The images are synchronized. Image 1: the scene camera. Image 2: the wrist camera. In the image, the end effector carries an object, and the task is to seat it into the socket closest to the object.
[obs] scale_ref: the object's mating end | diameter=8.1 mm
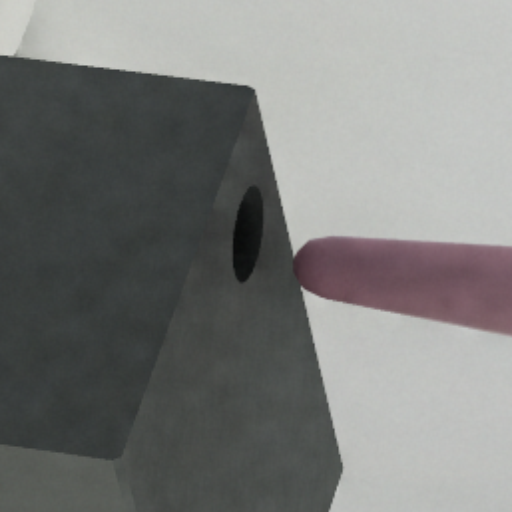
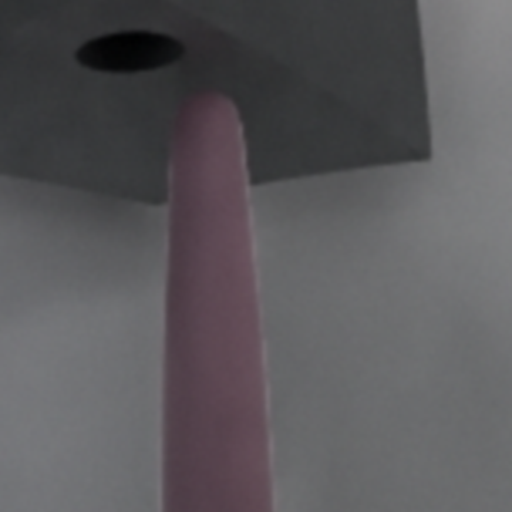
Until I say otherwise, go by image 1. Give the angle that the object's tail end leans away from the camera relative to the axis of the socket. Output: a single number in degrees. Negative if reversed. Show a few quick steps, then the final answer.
If it were straight, the object would be seen about 74° from end-on
It's seen about 72° from end-on
Its tail end leans 74 - 72 = 2° towards the camera, so its leading end points away from the camera
=> -2
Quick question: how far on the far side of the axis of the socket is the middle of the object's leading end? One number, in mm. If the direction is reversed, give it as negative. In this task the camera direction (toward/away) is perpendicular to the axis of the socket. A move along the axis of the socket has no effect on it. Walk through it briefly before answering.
Image 1: leading end at (297, 262), socket at (248, 234)
Image 2: leading end at (205, 95), socket at (130, 53)
Let g be the gap along the axis, d the offset away from image 1's camera, and s the offset downward in image 1
s ≈ 2.0 mm
In image 1 it looks 4.7 mm out along the axis: 0.96 g + 0.29 d = 4.7
In image 2 it looks 6.1 mm across the axis (right is positive): 0.97 d - 0.26 s = 6.1
Solving: g = 2.8 mm, d = 6.8 mm
=> +6.8
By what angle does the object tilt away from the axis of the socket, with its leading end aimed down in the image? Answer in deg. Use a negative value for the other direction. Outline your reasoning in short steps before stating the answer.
Leading end at (297, 262)
10 mm back along its center line: (403, 276)
If it were straight, that would be at (404, 277)
The difference has a component of 0.3 px up in the image
At about 11.22 px/mm, that's 0.3 / 11.22 = 0.0 mm
Its tail end leans asin(0.0 / 10) = 0° that way
=> 0
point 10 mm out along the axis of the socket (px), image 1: (356, 248)
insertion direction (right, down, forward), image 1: [-0.94, -0.13, 0.31]
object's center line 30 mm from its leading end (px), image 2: (215, 433)
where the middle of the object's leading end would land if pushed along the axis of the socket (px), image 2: (204, 66)
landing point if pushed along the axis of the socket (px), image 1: (266, 258)
